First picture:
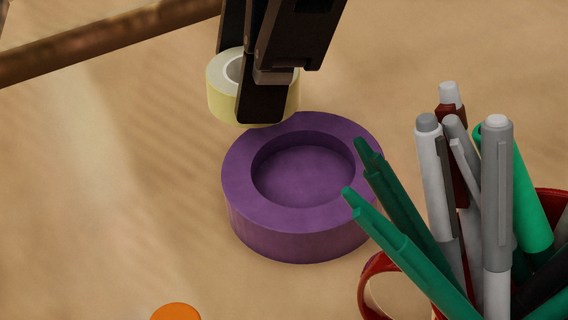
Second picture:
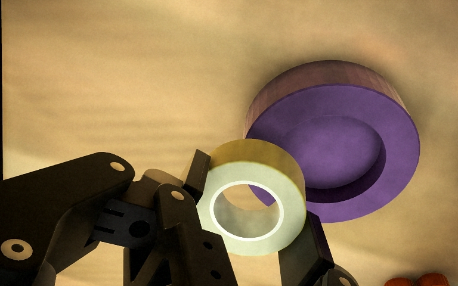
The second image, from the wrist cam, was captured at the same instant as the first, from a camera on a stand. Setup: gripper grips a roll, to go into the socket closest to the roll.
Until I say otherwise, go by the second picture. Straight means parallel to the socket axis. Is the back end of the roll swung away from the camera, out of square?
No
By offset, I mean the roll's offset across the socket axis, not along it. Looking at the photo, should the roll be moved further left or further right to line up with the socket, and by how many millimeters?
Further right, 34.3 mm
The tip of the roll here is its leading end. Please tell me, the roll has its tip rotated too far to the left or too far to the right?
Too far to the right.
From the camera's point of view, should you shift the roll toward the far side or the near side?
The far side
